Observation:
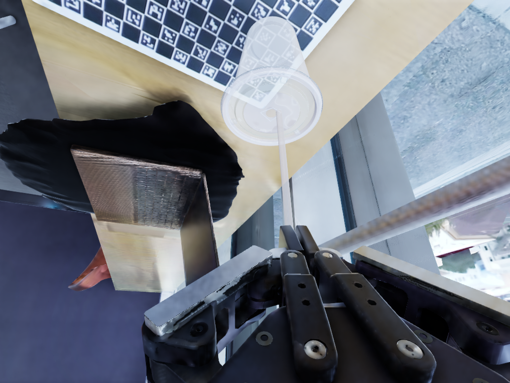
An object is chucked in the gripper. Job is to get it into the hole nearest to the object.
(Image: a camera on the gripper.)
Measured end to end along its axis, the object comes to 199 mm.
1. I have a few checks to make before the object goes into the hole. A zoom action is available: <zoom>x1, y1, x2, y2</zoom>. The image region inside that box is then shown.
<zoom>230, 60, 330, 160</zoom>
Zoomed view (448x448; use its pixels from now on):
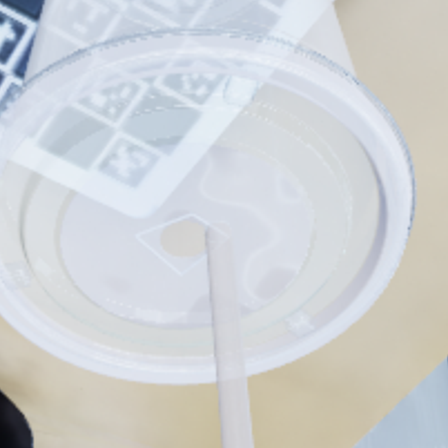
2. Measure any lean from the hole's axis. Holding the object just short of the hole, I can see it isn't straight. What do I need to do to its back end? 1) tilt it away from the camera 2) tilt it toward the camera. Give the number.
1
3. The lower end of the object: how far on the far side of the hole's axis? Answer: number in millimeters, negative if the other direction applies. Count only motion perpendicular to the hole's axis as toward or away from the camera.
-6.7
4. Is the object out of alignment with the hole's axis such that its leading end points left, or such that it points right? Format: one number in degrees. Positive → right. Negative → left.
-1
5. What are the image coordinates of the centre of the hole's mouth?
(179, 245)
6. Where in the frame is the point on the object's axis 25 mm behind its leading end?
(225, 311)
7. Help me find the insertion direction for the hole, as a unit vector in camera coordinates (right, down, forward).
[0.00, -0.87, 0.48]
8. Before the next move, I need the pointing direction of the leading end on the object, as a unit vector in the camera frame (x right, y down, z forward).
[-0.01, -0.83, 0.56]
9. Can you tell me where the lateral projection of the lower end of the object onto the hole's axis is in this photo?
(180, 257)
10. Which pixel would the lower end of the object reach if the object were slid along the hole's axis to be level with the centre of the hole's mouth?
(217, 219)
